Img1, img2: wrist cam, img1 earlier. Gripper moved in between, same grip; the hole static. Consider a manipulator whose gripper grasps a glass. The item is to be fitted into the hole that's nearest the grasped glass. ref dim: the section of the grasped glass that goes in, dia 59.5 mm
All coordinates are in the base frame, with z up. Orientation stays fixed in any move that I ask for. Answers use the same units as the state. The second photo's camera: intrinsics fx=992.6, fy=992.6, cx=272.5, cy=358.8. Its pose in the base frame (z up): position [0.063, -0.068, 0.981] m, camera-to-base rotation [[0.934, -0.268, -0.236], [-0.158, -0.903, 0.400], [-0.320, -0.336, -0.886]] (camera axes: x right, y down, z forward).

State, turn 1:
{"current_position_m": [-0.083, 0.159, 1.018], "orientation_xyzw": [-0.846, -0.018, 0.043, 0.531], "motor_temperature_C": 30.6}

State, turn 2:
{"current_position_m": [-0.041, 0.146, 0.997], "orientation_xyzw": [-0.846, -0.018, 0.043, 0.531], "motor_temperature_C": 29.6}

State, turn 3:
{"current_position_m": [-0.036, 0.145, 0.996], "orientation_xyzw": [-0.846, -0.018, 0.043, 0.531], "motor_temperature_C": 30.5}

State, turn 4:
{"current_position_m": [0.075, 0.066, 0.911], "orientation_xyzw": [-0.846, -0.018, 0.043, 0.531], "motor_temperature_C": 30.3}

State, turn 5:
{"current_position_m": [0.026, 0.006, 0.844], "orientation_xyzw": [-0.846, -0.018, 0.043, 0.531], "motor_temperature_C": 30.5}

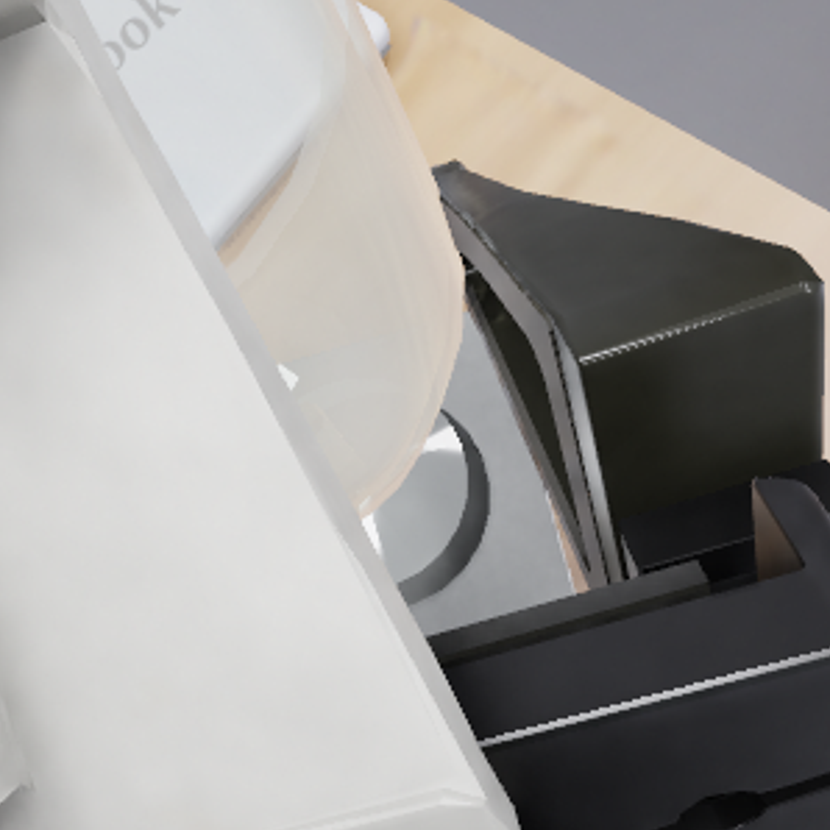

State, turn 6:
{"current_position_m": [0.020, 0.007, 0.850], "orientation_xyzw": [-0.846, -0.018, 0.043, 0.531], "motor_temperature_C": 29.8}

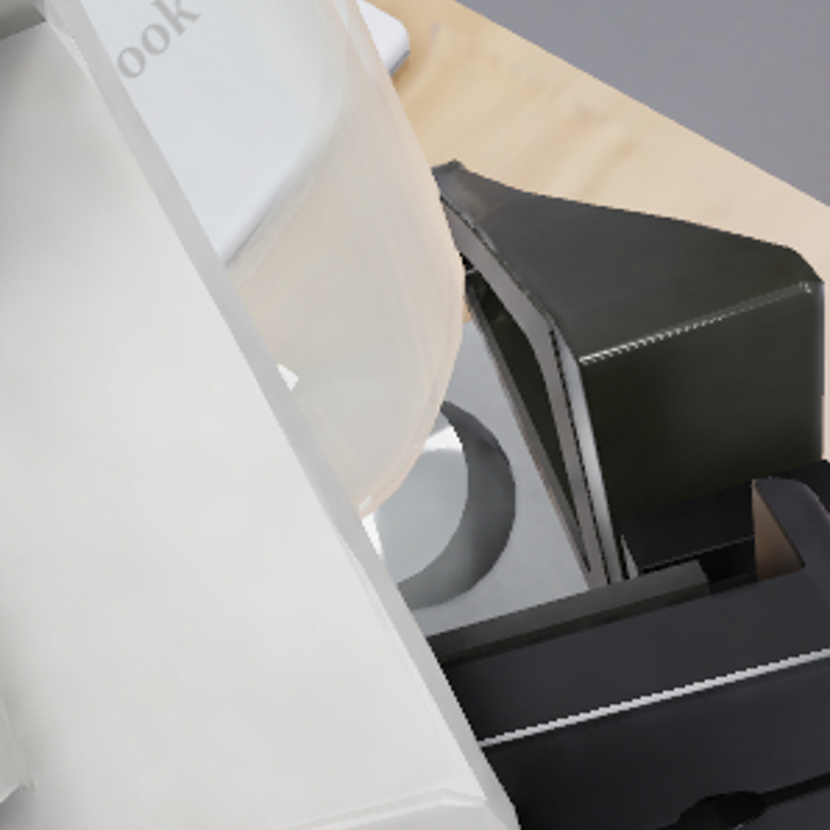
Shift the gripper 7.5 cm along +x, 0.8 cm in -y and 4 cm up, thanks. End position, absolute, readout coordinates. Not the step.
[0.095, -0.001, 0.890]

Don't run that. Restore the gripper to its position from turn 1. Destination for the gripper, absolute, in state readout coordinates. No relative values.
[-0.083, 0.159, 1.018]
